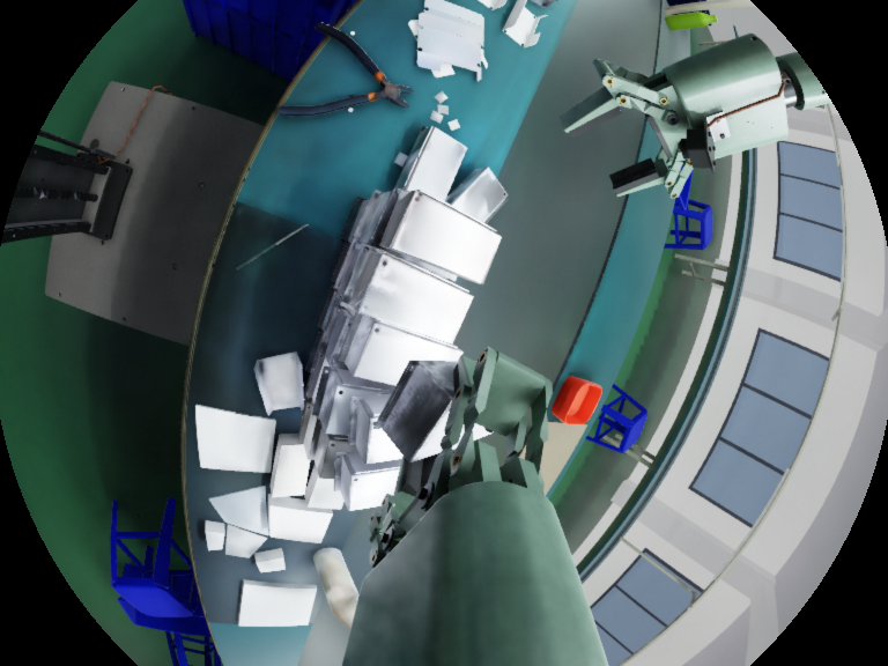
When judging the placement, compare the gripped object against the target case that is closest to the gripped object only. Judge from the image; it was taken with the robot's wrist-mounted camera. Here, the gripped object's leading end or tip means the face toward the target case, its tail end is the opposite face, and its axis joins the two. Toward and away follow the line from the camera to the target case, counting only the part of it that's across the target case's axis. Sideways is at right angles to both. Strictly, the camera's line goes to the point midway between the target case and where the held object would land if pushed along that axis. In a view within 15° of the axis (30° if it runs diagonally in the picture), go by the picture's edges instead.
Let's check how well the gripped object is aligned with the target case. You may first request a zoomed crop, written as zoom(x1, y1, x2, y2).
zoom(300, 220, 590, 510)
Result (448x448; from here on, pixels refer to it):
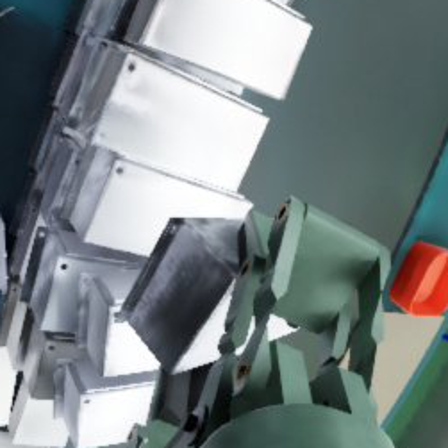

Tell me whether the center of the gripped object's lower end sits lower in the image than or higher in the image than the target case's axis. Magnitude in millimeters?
higher, 2.5 mm

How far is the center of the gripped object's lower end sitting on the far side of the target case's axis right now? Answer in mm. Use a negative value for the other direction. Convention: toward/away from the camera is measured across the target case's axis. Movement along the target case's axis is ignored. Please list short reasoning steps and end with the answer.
Leading end at [227, 264], target case at [174, 222]
Gap along the axis ≈ 68.4 mm
Pushed straight on, it lands at [167, 209]
Its miss has a component of 14.1 px to the near side
Scale that way ≈ 1.43 px/mm
Offset = 14.1 / 1.43 = 9.9 mm
Answer: -9.9

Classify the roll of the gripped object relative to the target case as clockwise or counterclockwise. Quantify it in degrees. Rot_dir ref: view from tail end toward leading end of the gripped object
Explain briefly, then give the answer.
Across its leading end, its midline runs from [200, 306] to [256, 218]
Matched to the target case, that would run from [198, 307] to [258, 218]
So it's rolled about 4° counterclockwise
Answer: counterclockwise, 4 degrees

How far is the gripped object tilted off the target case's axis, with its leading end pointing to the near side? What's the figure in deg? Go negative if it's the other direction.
22

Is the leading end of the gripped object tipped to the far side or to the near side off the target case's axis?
near side

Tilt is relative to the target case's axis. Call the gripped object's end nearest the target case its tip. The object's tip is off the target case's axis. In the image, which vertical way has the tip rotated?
Up

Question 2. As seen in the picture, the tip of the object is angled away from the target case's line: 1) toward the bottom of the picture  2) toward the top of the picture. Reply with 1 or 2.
2

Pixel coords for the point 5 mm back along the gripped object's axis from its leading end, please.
[234, 271]

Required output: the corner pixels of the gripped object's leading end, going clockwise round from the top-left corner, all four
[170, 216], [312, 218], [261, 293], [112, 322]

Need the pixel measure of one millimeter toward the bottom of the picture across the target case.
1.7

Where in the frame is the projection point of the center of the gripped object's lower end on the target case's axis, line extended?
[234, 279]
